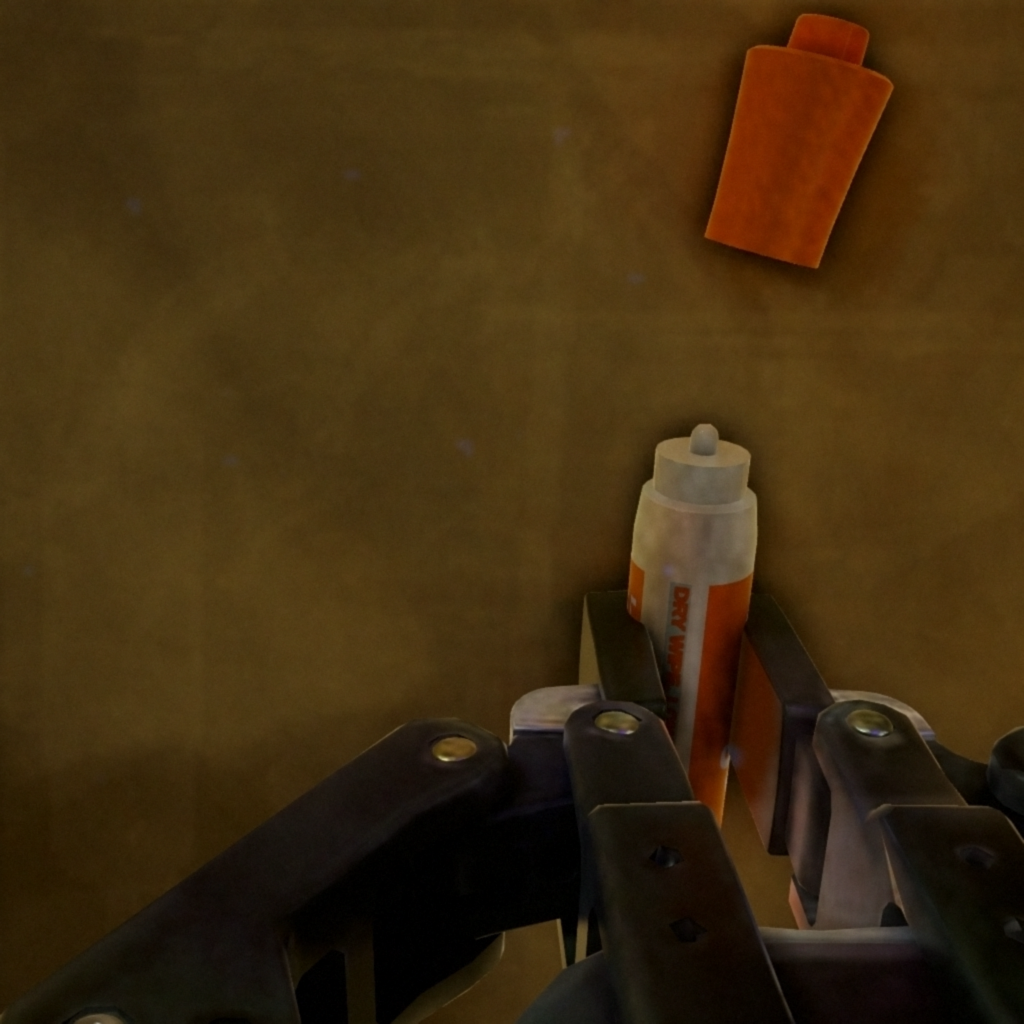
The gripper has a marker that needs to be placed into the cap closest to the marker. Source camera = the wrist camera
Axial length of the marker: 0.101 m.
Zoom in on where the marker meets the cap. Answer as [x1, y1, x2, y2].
[370, 140, 960, 730]
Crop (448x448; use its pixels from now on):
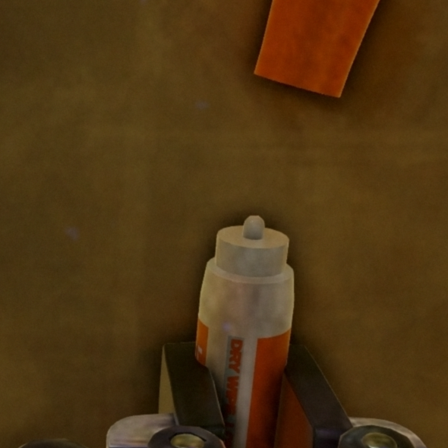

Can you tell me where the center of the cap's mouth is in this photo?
[296, 85]

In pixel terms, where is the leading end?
[255, 215]

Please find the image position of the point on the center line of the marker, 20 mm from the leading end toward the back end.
[244, 318]

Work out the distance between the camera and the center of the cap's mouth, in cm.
15.5 cm

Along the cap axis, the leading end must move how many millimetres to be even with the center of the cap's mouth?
23.1 mm

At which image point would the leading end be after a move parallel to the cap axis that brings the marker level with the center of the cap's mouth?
[297, 86]

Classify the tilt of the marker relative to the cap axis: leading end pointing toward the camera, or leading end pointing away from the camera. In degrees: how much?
6.3° toward

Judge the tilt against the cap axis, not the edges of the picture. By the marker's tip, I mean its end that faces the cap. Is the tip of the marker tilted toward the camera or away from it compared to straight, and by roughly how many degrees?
Toward the camera, 6.3°

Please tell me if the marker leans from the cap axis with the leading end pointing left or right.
left

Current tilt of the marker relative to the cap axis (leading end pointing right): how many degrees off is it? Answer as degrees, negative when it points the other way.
-11.4

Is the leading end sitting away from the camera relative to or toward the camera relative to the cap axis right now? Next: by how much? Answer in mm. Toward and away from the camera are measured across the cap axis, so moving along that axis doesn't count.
Hard to tell from this view: somewhere between 13.0 mm toward and 7.0 mm away. I'd look again from closer, or from another side.
